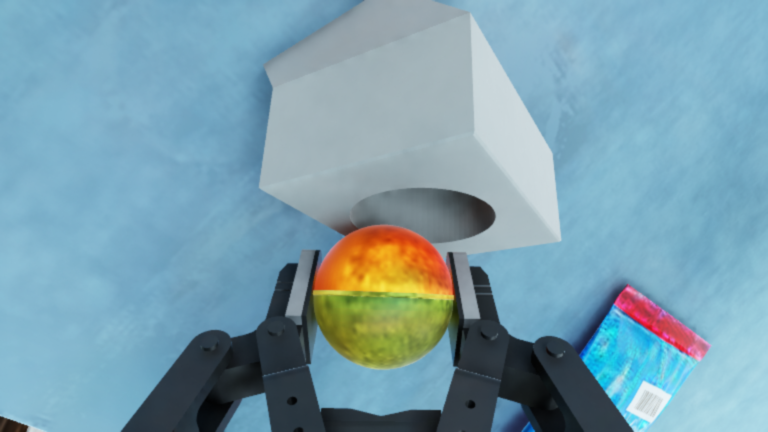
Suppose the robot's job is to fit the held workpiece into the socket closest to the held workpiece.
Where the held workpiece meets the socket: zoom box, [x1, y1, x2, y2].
[180, 2, 610, 432]
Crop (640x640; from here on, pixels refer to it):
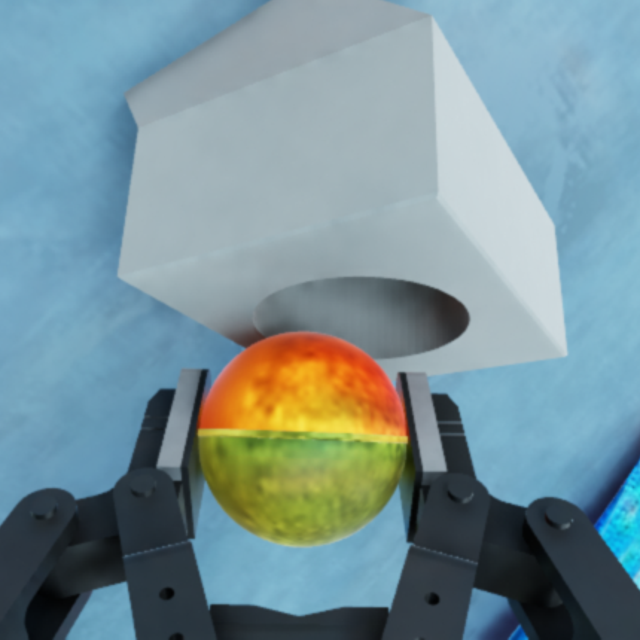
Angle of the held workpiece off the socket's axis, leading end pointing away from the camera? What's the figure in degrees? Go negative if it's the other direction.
-13.3
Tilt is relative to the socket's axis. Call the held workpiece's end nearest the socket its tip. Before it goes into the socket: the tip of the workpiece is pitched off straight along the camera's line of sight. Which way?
Toward the lens
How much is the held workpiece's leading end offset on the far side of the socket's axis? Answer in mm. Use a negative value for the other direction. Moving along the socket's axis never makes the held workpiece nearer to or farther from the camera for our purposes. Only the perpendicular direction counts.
2.1
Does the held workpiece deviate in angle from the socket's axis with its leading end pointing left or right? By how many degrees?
right, 0.4°
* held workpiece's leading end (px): (306, 333)
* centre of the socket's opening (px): (360, 323)
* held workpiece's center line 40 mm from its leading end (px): (300, 504)
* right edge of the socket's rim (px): (468, 325)
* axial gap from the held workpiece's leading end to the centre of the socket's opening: 1.9 mm
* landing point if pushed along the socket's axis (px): (306, 325)
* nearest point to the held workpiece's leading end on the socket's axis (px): (360, 331)
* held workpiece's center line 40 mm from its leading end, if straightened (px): (300, 502)
